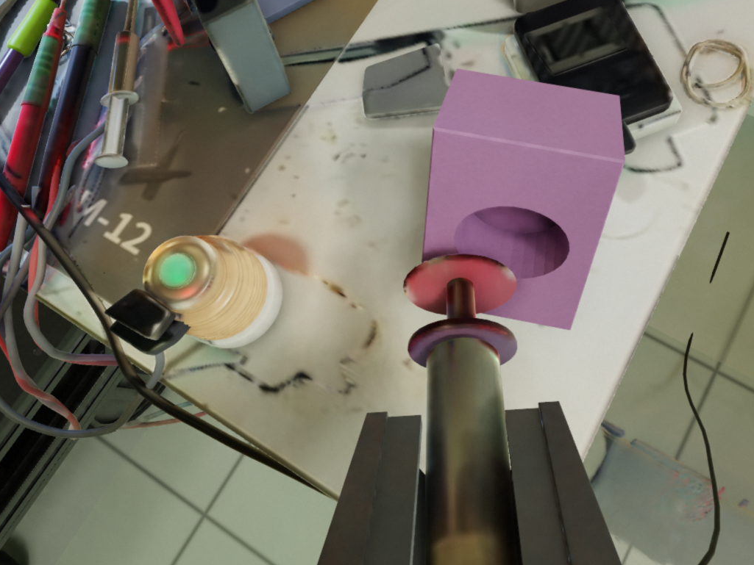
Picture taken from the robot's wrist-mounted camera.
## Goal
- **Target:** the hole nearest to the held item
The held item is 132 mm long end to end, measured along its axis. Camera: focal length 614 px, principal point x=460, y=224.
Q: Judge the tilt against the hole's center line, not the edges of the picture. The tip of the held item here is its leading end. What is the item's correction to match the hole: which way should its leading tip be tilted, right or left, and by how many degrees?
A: Right, 12 degrees
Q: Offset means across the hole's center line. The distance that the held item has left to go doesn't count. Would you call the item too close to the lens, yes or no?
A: No
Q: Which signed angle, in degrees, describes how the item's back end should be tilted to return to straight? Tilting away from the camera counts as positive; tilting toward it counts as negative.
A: -3°
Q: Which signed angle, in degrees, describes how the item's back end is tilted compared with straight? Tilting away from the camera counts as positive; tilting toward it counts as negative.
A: +3°
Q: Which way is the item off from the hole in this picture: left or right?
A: left
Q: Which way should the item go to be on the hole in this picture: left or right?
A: right
